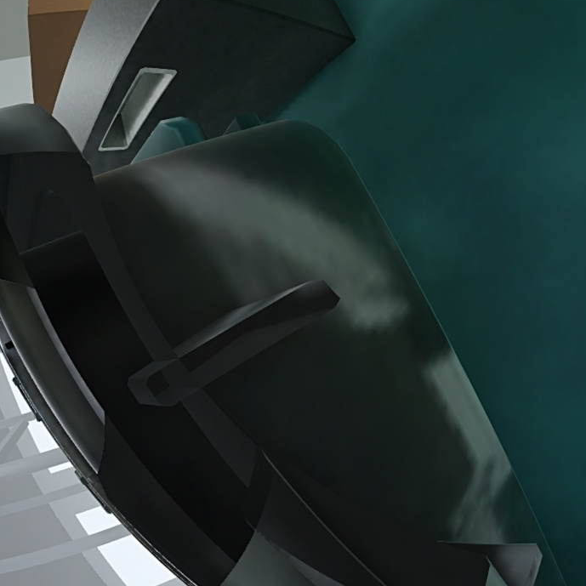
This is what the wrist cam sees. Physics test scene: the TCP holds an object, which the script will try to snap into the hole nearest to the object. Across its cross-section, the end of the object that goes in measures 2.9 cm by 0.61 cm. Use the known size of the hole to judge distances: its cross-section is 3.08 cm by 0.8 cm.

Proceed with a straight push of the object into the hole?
Not yet. Swing the object's rear end 10° left and 6° closer to the camera, pivoting on its leading end. Shift the object 2.3 mm left and 6.6 mm farther from the camera. Then slide it straight in.
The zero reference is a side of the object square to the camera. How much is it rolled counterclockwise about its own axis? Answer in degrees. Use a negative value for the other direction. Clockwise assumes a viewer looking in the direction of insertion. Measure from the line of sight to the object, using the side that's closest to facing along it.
-33
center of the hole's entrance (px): (132, 114)
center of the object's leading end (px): (150, 146)
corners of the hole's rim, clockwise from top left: (140, 71), (173, 74), (127, 146), (100, 148)
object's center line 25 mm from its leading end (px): (205, 253)
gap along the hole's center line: 12.7 mm
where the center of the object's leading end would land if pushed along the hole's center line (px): (138, 96)
